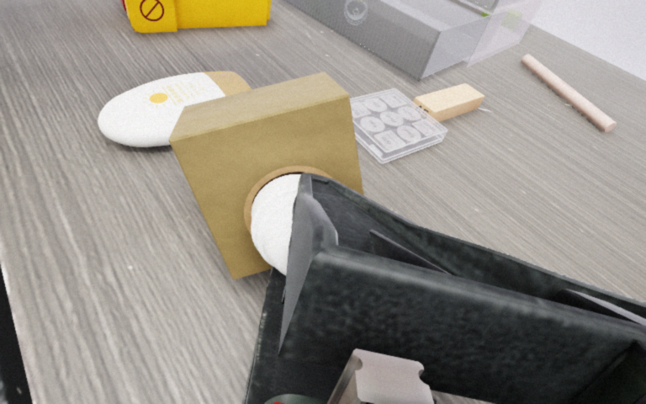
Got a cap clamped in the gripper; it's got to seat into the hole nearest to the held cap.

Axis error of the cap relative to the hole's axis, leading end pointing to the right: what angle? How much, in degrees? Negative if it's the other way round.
-1

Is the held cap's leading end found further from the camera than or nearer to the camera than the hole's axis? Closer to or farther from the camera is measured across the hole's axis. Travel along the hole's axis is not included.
Nearer

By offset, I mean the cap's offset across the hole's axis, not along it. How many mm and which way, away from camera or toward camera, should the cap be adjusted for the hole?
3 mm away from the camera.
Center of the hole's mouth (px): (295, 212)
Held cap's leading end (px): (293, 211)
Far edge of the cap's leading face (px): (302, 244)
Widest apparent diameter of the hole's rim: 89 px
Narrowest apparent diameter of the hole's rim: 75 px
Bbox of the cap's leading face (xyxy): [251, 173, 334, 245]
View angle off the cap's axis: 33°
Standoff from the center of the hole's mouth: 4 mm
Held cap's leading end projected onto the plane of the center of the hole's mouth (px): (292, 207)
